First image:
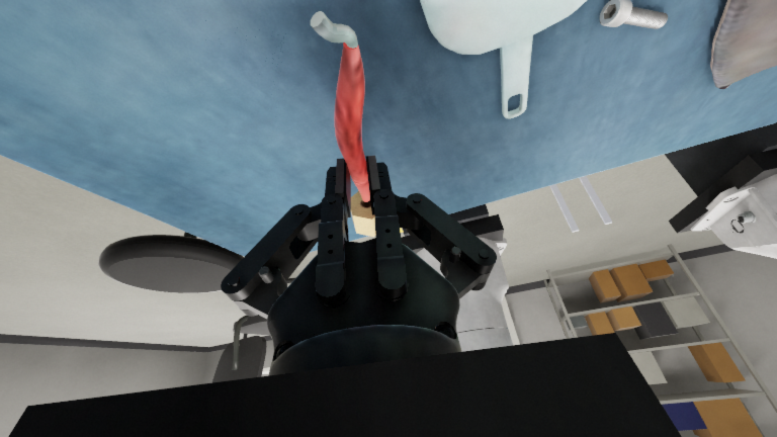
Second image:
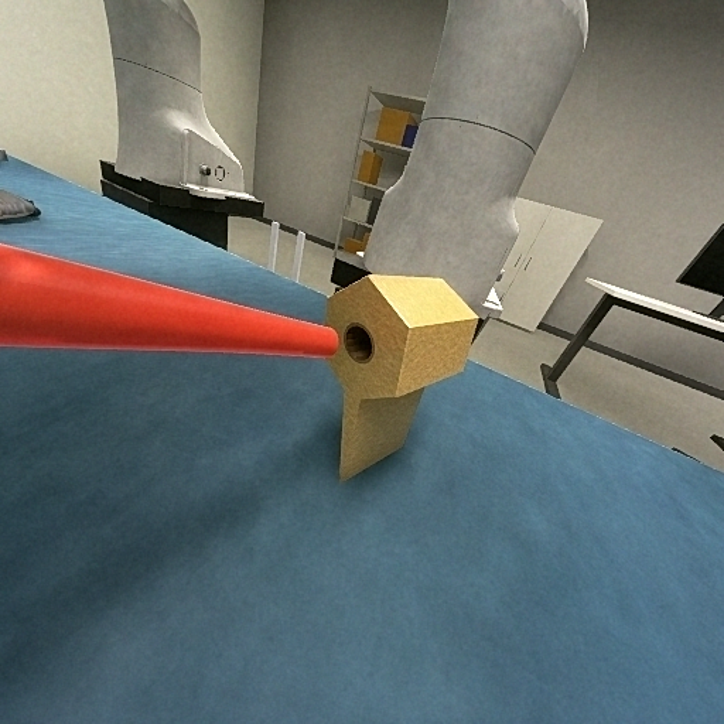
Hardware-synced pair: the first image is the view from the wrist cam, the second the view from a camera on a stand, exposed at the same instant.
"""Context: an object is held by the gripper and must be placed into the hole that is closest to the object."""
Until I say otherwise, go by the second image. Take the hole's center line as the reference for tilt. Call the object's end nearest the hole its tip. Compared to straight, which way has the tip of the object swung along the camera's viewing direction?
Away from the camera
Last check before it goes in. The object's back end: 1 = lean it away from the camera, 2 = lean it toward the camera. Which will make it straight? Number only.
1
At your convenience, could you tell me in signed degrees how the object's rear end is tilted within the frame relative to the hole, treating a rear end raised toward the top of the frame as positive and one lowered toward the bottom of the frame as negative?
+12°
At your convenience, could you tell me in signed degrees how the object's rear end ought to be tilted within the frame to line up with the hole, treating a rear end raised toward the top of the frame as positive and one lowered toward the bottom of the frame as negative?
-12°
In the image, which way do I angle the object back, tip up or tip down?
Tip up
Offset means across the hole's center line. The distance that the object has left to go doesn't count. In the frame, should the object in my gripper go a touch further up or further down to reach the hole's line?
down
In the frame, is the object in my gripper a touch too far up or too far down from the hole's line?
up
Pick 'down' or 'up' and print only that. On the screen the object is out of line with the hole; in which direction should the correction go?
down
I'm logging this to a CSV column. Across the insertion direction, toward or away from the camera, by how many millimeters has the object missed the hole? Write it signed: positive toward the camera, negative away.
1.1
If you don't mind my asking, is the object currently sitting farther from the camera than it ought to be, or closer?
closer
